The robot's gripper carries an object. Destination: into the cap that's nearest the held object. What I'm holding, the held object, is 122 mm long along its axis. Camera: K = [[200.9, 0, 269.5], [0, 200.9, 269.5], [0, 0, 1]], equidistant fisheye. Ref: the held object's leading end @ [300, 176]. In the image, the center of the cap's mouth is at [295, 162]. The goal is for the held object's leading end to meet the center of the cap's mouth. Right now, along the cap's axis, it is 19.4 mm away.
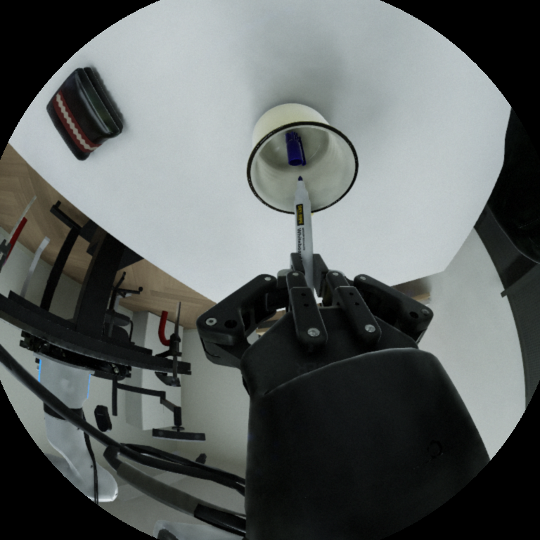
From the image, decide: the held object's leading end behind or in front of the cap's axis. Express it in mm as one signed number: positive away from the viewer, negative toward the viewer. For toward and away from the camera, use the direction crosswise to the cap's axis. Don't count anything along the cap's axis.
-4.8
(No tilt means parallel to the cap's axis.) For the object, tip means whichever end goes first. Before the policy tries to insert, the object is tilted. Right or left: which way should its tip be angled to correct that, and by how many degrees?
Left, 3 degrees
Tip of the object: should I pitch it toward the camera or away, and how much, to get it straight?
Toward, 6°
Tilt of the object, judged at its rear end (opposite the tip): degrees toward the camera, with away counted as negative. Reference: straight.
6°
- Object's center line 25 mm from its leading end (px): [301, 198]
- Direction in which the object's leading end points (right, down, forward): [-0.01, -0.99, 0.10]
